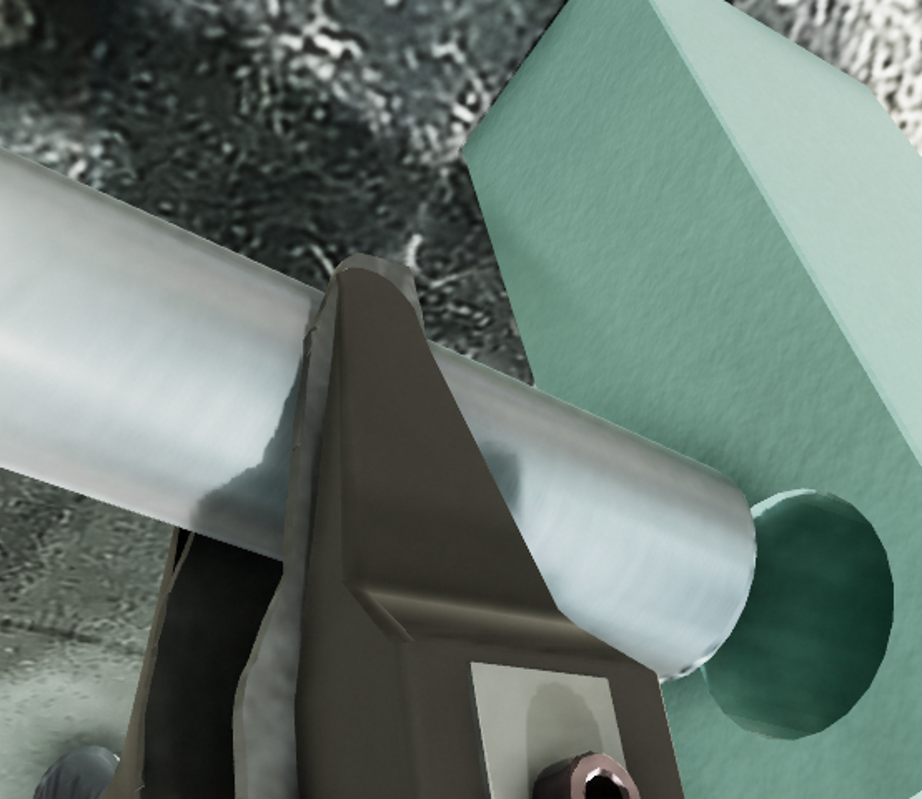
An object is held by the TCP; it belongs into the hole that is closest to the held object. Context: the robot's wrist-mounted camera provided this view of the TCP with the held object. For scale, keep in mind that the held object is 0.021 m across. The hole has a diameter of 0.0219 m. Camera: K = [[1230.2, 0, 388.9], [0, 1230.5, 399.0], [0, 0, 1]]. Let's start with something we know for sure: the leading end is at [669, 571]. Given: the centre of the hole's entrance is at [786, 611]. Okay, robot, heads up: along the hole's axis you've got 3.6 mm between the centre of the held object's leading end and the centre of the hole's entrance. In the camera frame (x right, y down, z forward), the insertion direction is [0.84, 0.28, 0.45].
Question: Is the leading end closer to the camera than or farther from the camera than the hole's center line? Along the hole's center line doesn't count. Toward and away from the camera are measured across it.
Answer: farther
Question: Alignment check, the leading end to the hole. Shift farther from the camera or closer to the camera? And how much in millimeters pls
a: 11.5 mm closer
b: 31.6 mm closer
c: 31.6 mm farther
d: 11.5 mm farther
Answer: a
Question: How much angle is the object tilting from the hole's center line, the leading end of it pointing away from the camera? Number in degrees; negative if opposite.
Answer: -1
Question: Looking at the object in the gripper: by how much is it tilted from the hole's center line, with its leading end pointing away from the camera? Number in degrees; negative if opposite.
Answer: -1
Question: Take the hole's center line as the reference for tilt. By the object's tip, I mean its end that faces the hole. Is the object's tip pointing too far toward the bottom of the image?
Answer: Yes
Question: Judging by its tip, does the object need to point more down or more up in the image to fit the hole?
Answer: up
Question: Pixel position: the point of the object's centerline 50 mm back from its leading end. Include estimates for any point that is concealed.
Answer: [192, 384]
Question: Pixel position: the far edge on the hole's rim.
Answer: [700, 585]
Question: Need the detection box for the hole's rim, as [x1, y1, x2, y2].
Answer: [694, 488, 893, 740]
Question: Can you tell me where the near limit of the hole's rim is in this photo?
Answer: [889, 642]
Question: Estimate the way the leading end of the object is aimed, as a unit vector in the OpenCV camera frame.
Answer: [0.83, 0.35, 0.43]
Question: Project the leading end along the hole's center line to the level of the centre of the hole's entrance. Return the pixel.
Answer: [697, 580]
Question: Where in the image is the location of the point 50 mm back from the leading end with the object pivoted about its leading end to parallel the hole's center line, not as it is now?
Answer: [181, 426]
